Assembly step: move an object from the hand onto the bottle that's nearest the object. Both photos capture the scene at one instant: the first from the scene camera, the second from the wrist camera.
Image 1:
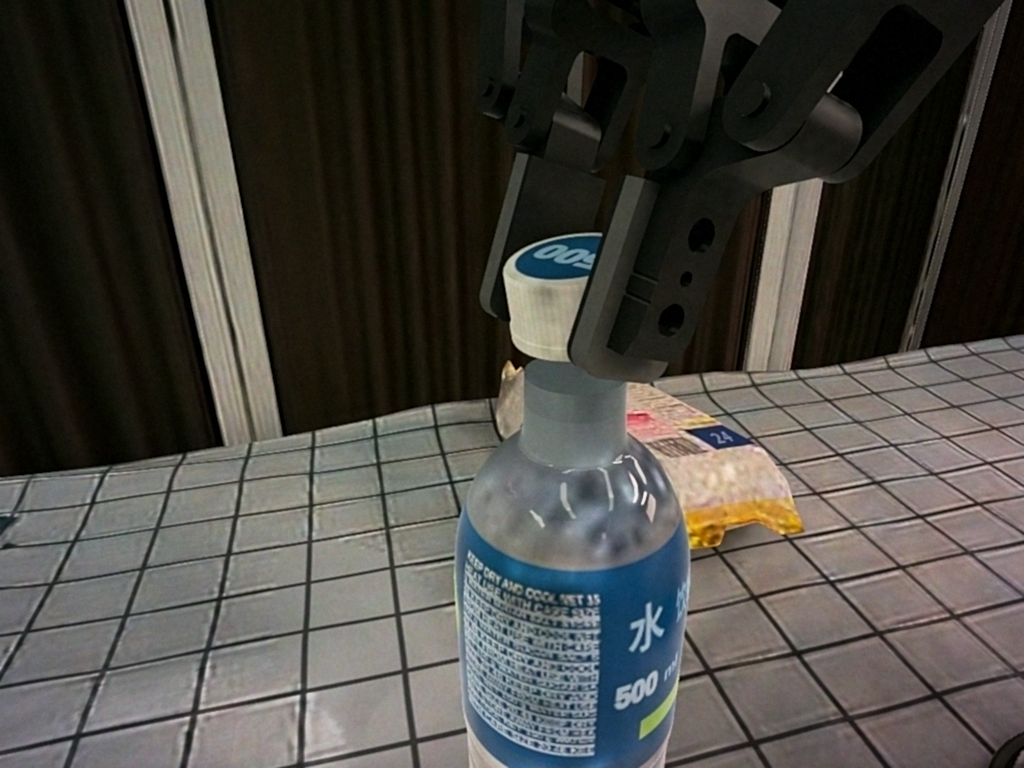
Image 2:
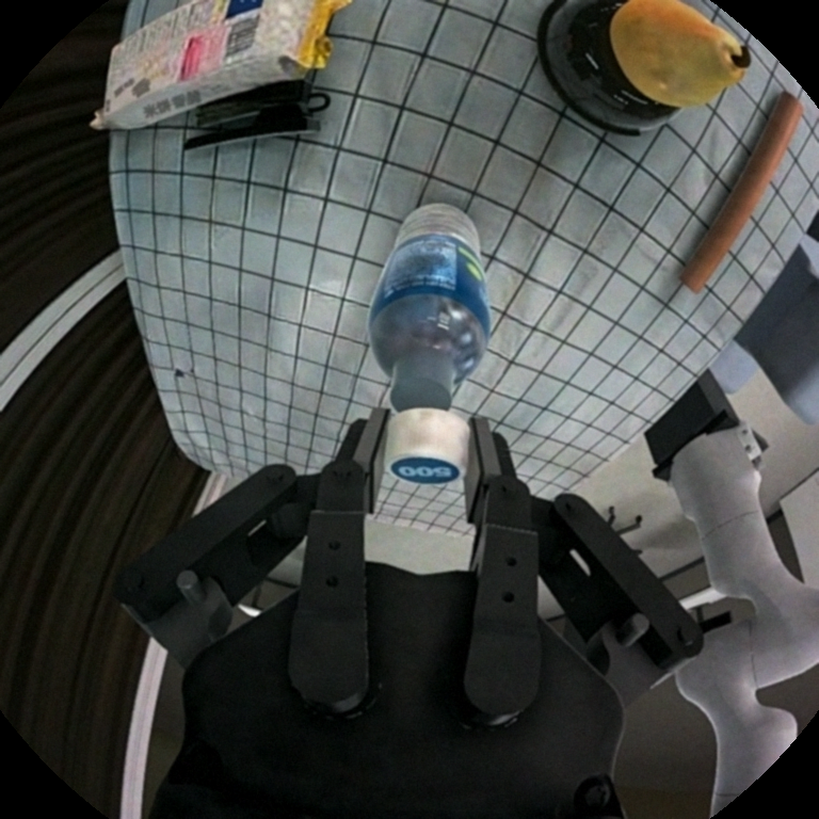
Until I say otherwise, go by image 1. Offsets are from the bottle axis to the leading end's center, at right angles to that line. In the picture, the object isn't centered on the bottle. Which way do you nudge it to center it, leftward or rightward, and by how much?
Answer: Leftward, 1 mm
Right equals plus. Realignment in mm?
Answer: -1 mm
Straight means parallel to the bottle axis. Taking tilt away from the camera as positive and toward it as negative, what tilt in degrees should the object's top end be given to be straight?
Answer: +6°
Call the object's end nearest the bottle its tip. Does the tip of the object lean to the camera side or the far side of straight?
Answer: It leans to the far side, by 6°.
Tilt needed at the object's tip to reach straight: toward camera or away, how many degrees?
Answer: Toward, 6°
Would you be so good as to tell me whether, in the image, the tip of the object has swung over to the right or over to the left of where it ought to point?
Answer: It has swung 7° over to the right.
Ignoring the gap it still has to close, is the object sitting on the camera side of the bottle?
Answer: Yes
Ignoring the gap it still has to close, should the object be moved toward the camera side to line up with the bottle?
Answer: No
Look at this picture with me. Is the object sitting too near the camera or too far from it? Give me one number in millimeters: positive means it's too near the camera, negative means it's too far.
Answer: +5 mm
